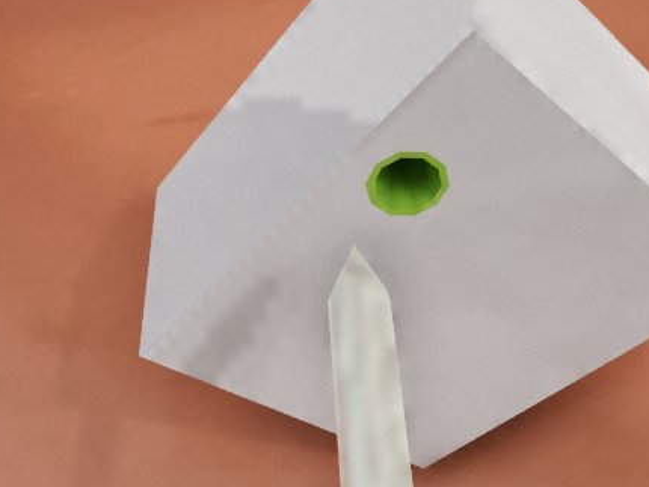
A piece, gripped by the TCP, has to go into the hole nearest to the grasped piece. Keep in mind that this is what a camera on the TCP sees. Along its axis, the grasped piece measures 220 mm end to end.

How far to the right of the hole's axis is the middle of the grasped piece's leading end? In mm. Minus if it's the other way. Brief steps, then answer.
Leading end at (353, 244), hole at (407, 185)
Gap along the axis ≈ 8.5 mm
Pushed straight in, it lands at (348, 172)
Its miss has a component of 57.6 px left
Scale that way ≈ 11.5 px/mm
Offset = 57.6 / 11.5 = 5.0 mm
Answer: -5.0
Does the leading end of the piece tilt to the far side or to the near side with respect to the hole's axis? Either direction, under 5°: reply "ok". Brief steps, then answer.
If it were straight, the piece would be seen about 45° from end-on
It's seen about 46° from end-on
Its tail end leans 46 - 45 = 1° to the far side, so its leading end points to the near side
Answer: ok
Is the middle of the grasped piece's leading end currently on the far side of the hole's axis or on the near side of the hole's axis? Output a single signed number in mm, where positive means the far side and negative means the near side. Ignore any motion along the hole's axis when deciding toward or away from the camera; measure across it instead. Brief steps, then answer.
Leading end at (353, 244), hole at (407, 185)
Gap along the axis ≈ 8.5 mm
Pushed straight in, it lands at (348, 172)
Its miss has a component of 18.9 px to the near side
Scale that way ≈ 9.0 px/mm
Offset = 18.9 / 9.0 = 2.1 mm
Answer: -2.1
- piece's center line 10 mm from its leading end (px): (363, 343)
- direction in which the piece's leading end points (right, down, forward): [-0.08, -0.84, 0.54]
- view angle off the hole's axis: 42°
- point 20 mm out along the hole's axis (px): (431, 368)
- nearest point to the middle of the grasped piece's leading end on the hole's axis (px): (416, 255)
